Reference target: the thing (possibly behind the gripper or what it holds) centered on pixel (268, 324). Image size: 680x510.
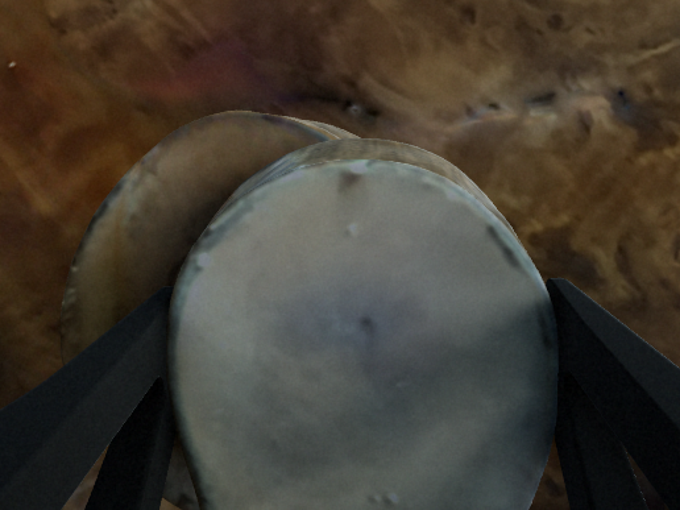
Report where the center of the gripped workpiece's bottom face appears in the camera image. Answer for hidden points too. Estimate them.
[351, 342]
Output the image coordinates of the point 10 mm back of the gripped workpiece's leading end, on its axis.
[349, 363]
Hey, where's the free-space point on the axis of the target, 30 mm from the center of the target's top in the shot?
[254, 387]
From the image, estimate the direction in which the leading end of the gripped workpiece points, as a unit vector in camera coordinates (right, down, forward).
[0.03, -0.04, 1.00]
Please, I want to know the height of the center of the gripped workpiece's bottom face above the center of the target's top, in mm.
4
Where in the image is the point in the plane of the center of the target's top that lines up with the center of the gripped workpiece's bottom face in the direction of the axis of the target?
[350, 335]
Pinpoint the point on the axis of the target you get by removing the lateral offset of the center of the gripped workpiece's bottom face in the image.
[266, 330]
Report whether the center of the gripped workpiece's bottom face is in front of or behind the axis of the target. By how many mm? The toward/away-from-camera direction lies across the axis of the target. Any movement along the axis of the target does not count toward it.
2 mm behind
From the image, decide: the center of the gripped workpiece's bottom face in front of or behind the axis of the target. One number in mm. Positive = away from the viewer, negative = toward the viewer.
2
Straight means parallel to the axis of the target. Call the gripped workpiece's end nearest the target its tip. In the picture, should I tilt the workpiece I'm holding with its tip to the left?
Yes
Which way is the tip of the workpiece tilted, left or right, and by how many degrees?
Right, 5.3 degrees
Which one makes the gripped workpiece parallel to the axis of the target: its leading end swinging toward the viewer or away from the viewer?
Away
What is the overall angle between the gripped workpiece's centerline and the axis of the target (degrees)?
5.5
